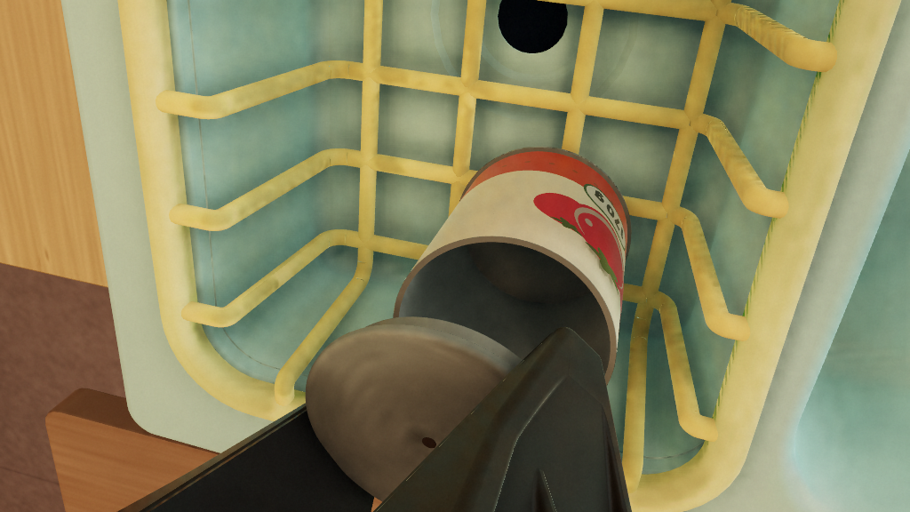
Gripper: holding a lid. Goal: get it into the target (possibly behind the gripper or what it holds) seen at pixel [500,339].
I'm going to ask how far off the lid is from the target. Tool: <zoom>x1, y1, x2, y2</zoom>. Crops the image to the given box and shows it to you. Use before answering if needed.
<zoom>190, 82, 620, 512</zoom>
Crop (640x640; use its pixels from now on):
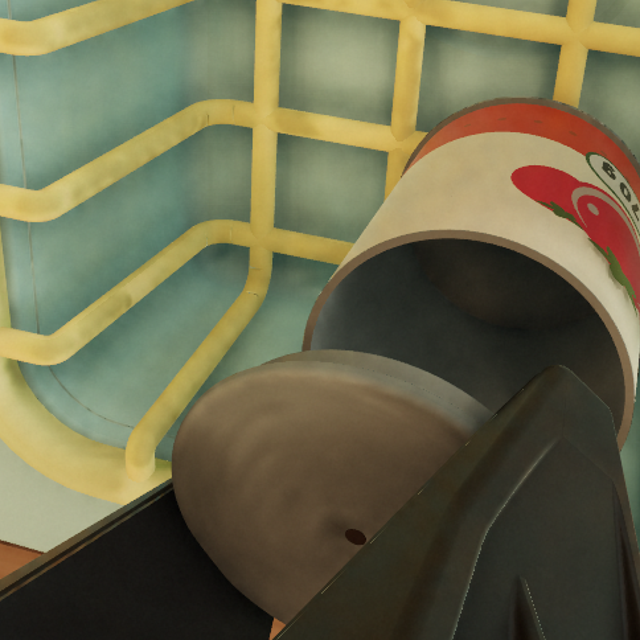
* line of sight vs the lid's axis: 50 deg
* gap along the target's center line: 21 mm
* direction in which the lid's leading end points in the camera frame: [0.31, -0.55, 0.78]
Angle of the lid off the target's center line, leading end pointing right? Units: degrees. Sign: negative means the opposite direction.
+1
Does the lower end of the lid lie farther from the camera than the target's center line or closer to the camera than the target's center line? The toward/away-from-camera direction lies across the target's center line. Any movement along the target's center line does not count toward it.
farther
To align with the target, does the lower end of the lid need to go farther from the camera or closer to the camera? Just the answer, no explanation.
closer
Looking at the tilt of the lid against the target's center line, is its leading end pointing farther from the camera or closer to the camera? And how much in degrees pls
9 deg closer
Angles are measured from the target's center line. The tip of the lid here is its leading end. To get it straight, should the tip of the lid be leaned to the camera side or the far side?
Lean it 9° to the far side.
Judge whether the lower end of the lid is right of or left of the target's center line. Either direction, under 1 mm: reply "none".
left
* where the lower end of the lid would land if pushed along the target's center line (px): [420, 391]
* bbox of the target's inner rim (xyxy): [310, 238, 625, 512]
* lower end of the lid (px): [378, 489]
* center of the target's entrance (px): [462, 383]
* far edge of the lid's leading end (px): [341, 587]
